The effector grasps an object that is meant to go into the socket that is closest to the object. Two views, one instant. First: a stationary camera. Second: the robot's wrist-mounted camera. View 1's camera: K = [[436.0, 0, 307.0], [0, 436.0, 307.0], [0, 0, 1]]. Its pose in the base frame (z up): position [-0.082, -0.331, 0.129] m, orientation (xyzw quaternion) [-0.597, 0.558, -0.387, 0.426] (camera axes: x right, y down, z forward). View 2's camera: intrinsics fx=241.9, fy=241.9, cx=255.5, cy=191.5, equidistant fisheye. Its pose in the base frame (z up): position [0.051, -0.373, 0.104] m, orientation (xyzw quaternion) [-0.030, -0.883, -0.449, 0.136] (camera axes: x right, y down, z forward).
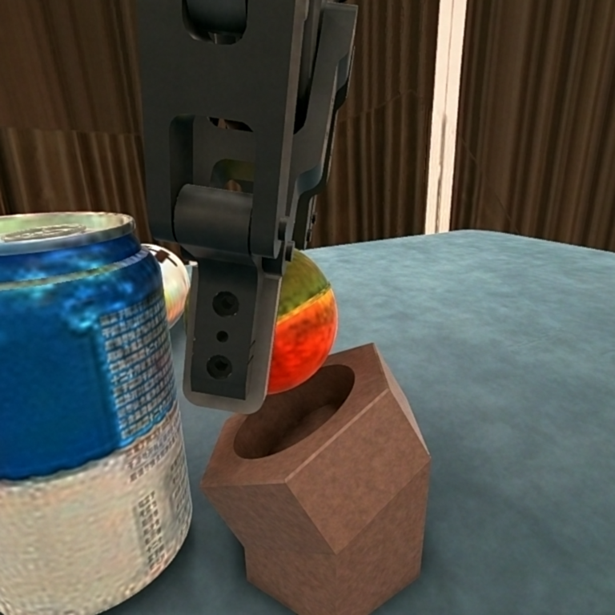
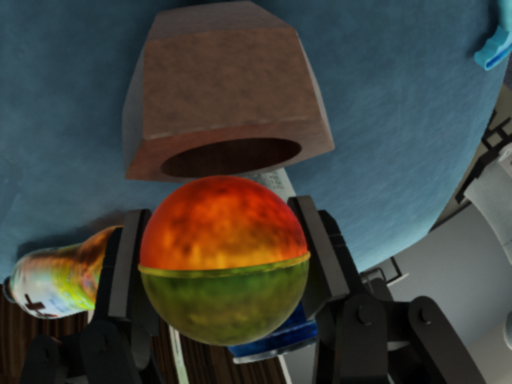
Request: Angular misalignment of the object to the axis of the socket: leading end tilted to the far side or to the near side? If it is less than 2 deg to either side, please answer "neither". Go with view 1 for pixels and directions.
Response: Near side
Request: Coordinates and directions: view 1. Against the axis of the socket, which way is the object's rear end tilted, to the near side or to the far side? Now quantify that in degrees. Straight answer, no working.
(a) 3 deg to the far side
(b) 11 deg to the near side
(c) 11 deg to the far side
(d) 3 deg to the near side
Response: a
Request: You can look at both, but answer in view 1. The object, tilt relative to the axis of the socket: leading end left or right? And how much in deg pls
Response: Left, 5 deg
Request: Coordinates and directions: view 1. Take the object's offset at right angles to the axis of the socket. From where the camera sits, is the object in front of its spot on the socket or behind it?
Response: behind
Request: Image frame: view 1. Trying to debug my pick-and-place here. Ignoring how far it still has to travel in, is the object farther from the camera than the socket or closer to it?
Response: Farther
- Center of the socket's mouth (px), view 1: (293, 407)
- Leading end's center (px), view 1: (296, 382)
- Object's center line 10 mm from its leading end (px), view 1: (282, 356)
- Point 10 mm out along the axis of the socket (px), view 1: (277, 382)
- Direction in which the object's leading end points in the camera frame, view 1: [0.44, 0.88, 0.15]
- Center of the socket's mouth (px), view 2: (231, 162)
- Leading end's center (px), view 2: (218, 178)
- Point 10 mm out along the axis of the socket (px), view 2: (236, 192)
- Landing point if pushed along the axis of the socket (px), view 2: (215, 161)
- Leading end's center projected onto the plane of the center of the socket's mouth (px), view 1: (304, 394)
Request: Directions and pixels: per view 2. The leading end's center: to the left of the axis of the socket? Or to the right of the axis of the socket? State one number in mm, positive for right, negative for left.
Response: -4.8
